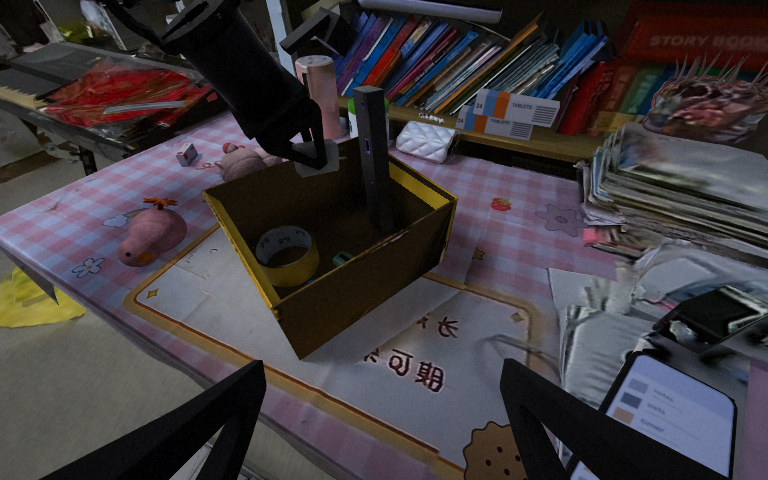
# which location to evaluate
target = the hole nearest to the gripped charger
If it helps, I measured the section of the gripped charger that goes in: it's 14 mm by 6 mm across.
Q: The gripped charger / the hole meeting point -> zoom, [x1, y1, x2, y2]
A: [310, 100, 410, 200]
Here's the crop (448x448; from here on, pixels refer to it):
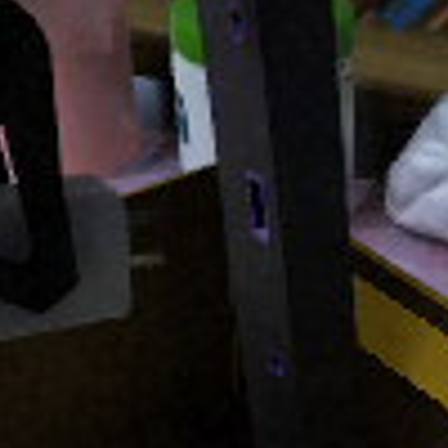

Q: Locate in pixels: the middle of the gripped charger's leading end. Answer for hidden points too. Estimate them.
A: (161, 236)

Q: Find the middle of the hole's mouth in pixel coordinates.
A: (257, 207)

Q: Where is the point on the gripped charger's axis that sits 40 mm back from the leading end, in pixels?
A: (28, 258)

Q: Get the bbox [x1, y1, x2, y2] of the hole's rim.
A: [247, 176, 267, 238]

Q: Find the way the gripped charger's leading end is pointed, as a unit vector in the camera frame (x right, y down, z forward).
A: [0.84, -0.29, 0.46]

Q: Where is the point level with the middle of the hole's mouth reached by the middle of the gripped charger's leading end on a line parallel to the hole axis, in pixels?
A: (251, 210)

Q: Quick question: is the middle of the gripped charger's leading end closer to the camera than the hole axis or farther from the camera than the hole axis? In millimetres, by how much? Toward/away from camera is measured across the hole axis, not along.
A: Unclear from this view: somewhere between 2.0 mm closer and 12.0 mm farther. A closer look or another angle would help.

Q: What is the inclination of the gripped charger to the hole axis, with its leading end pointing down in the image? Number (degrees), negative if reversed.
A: 6

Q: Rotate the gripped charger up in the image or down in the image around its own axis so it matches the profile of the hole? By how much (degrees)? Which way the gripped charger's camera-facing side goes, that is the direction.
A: Hard to tell from this view: probably between 10° up and 31° down. A closer look or another angle would help.

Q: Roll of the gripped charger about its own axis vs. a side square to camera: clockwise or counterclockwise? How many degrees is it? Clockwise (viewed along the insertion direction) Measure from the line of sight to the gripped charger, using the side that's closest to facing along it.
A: Unclear from this view: probably between 47° clockwise and 6° clockwise. A closer look or another angle would help.

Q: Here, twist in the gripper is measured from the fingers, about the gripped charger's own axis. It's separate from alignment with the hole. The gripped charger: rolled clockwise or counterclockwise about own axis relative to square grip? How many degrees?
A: Can't tell exactly from this view: probably between 12° clockwise and 29° counterclockwise. A closer look or another angle would help.

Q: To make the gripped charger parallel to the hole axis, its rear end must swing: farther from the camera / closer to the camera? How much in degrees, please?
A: Farther, 5°
